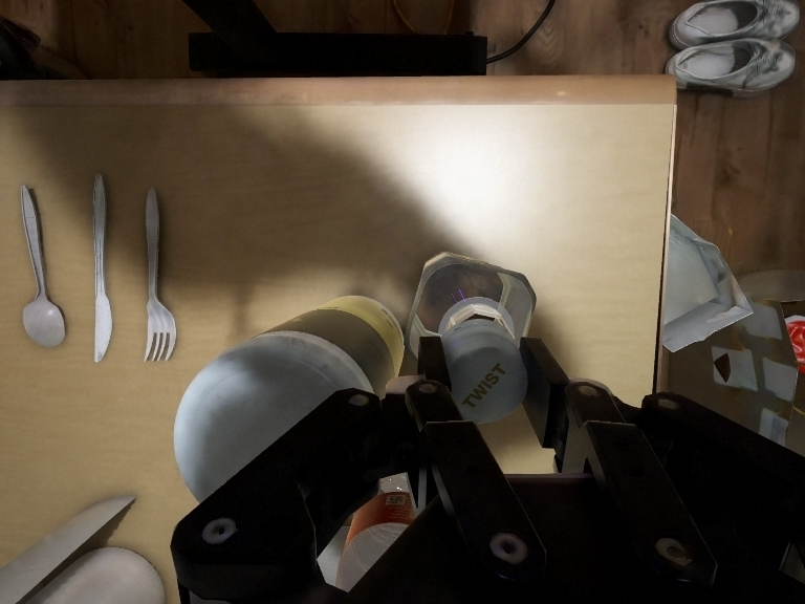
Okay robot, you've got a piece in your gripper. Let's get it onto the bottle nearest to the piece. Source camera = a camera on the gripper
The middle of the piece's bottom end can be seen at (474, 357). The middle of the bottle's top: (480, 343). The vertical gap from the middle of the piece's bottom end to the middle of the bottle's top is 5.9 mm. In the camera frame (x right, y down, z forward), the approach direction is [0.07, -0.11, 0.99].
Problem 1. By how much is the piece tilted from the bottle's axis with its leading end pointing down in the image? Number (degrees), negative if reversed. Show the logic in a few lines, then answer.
Leading end at (474, 357)
20 mm back along its center line: (484, 384)
If it were straight, that would be at (479, 371)
The difference has a component of 13.2 px down in the image
At about 2.93 px/mm, that's 13.2 / 2.93 = 4.5 mm
Its rear end leans asin(4.5 / 20) = 13° that way, so its leading end points up in the image
=> -13

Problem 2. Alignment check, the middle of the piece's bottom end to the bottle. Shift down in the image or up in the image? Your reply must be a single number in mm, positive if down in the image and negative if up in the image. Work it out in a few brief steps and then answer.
Leading end at (474, 357), bottle at (480, 343)
Gap along the axis ≈ 5.9 mm
Pushed straight on, it lands at (473, 353)
Its miss has a component of 10.6 px down in the image
Scale that way ≈ 2.55 px/mm
Offset = 10.6 / 2.55 = 4.2 mm
=> -4.2

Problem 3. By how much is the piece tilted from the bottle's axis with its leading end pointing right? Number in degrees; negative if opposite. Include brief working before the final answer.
Leading end at (474, 357)
20 mm back along its center line: (484, 384)
If it were straight, that would be at (479, 371)
The difference has a component of 5.1 px right
At about 3.03 px/mm, that's 5.1 / 3.03 = 1.7 mm
Its rear end leans asin(1.7 / 20) = 5° that way, so its leading end points left
=> -5

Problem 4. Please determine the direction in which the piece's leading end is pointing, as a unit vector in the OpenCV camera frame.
[-0.02, -0.33, 0.94]
